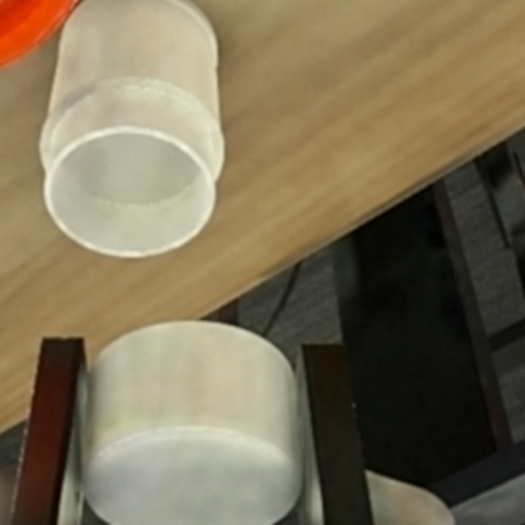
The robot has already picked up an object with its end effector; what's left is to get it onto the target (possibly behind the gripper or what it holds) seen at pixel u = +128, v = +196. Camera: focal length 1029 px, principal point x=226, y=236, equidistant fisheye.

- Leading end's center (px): x=190, y=388
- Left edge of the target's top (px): x=42, y=193
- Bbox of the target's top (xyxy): [44, 127, 214, 258]
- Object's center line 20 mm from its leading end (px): x=191, y=496
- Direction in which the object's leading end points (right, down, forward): [-0.03, -0.70, 0.71]
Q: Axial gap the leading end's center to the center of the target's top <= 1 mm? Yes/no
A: No
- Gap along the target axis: 0.0332 m
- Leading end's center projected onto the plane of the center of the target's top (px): x=190, y=242
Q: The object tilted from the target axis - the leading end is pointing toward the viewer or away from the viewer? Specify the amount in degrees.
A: Toward, 1 degree
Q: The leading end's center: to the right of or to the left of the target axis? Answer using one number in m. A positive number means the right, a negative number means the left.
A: 0.0112
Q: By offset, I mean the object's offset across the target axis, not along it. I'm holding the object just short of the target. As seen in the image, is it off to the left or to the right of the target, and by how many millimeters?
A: To the right, 11.2 mm
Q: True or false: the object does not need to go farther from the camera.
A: True
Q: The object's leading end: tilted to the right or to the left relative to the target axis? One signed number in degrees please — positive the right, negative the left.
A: 0
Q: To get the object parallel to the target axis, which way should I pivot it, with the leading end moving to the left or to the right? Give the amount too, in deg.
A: 0 degrees
